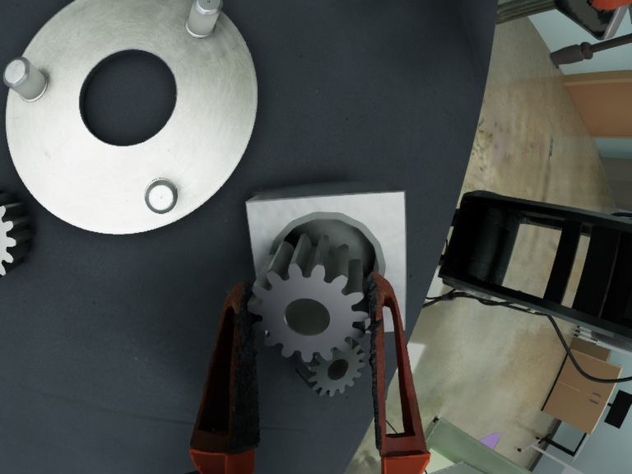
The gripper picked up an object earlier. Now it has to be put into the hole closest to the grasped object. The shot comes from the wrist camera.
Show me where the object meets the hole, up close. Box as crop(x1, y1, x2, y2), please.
crop(230, 150, 460, 380)
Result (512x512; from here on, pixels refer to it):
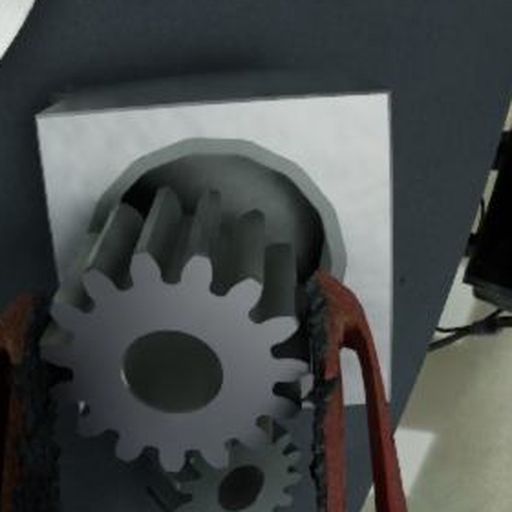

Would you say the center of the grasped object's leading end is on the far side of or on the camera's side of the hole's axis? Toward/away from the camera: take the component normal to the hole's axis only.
Far side

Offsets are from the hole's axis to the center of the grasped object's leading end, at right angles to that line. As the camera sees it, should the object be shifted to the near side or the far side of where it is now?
the near side

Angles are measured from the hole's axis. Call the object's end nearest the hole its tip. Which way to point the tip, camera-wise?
Away from the camera.

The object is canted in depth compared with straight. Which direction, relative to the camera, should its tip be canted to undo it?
Away from the camera

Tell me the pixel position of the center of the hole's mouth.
[214, 267]

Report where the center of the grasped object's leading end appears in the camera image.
[188, 293]

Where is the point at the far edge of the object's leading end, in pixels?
[172, 384]

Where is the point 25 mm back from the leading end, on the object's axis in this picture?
[171, 372]

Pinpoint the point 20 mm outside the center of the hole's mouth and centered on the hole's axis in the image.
[208, 311]

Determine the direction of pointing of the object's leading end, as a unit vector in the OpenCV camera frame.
[0.10, -0.36, 0.93]

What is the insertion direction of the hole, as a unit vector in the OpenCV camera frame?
[0.08, -0.26, 0.96]

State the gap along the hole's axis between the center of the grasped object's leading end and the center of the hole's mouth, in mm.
4.2 mm

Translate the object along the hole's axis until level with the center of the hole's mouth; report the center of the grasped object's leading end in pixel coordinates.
[190, 285]
